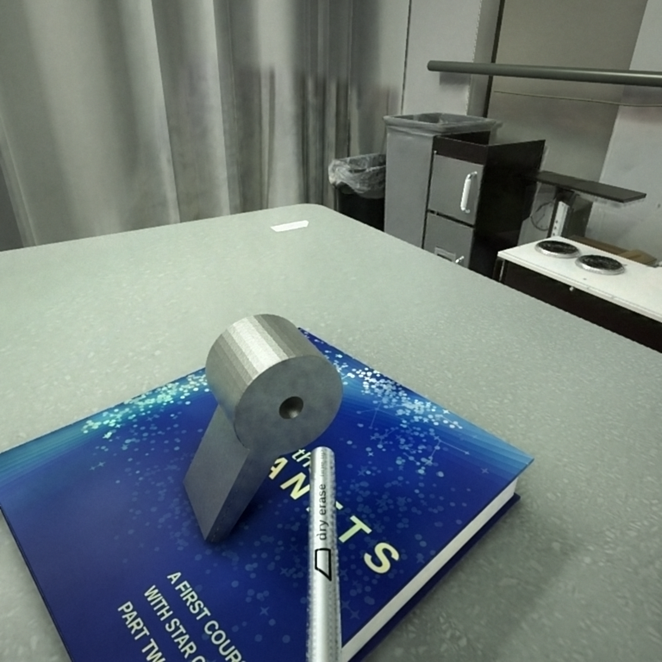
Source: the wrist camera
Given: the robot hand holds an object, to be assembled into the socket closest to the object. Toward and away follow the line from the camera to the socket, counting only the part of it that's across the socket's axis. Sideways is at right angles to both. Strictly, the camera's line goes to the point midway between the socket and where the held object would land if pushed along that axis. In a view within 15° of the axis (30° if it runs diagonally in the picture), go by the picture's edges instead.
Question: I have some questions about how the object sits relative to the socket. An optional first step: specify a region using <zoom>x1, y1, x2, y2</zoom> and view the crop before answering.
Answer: <zoom>250, 360, 450, 560</zoom>
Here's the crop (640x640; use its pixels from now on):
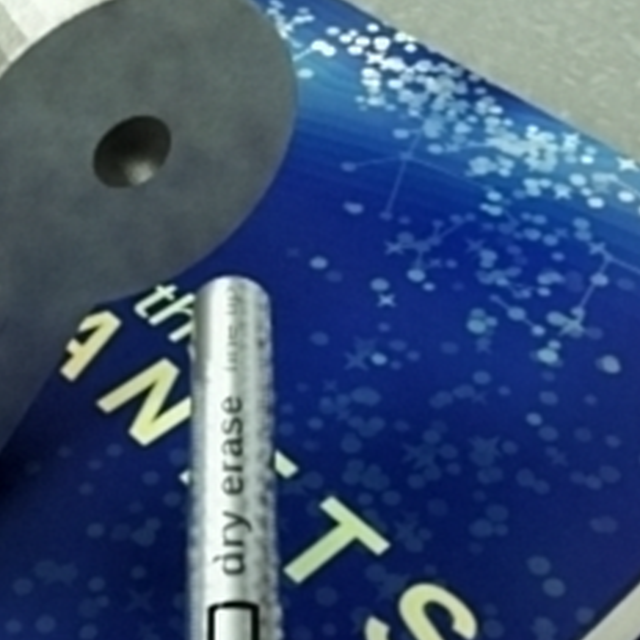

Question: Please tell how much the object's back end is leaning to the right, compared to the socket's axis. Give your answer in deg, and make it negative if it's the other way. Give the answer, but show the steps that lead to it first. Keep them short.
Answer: Leading end at (230, 302)
30 mm back along its center line: (232, 496)
If it were straight, that would be at (353, 469)
The difference has a component of 112.7 px to the left
At about 9.19 px/mm, that's 112.7 / 9.19 = 12.3 mm
Its back end leans asin(12.3 / 30) = 24° that way, so its leading end points to the right
So: -24

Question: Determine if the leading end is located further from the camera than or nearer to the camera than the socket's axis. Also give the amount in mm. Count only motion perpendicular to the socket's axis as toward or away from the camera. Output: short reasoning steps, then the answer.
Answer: Leading end at (230, 302), socket at (132, 151)
Gap along the axis ≈ 27.5 mm
Pushed straight in, it lands at (140, 178)
Its miss has a component of 26.2 px further from the camera
Scale that way ≈ 5.25 px/mm
Offset = 26.2 / 5.25 = 5.0 mm
So: 5.0 mm further

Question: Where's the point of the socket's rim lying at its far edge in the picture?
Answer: (150, 176)

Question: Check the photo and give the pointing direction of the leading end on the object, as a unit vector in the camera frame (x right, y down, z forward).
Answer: [-0.02, -0.50, 0.87]

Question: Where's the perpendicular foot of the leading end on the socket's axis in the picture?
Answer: (223, 274)
